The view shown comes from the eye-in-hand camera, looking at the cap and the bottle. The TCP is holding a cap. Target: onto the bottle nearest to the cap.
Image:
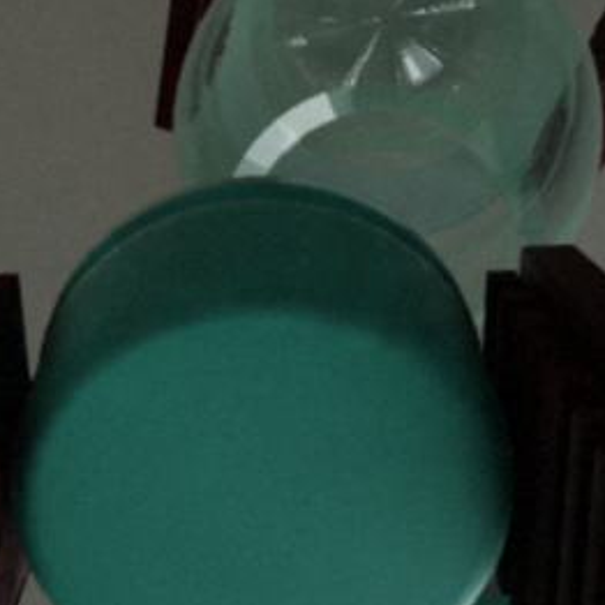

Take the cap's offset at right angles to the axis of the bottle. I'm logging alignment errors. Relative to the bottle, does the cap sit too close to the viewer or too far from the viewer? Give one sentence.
It sits too far from the viewer.
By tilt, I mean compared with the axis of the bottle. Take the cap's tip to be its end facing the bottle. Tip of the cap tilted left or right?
Left
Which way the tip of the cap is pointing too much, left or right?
It points too much to the left.
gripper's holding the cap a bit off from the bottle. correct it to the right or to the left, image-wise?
to the right
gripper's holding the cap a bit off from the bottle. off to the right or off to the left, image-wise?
to the left
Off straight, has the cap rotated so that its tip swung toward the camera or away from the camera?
Toward the camera
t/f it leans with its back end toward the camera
false
